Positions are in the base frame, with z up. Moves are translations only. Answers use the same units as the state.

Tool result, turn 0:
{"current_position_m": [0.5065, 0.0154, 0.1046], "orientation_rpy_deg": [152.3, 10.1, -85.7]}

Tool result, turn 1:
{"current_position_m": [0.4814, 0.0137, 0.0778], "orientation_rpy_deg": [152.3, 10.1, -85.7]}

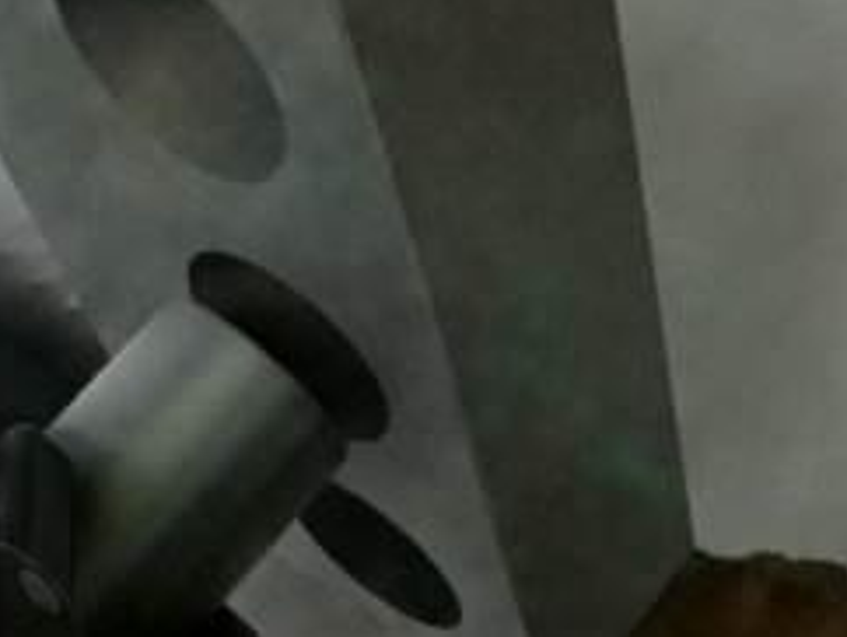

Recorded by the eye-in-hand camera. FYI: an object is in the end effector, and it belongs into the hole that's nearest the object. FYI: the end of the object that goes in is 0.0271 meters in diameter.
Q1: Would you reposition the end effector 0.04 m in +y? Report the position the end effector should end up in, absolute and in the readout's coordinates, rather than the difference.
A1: [0.4814, 0.0537, 0.0778]
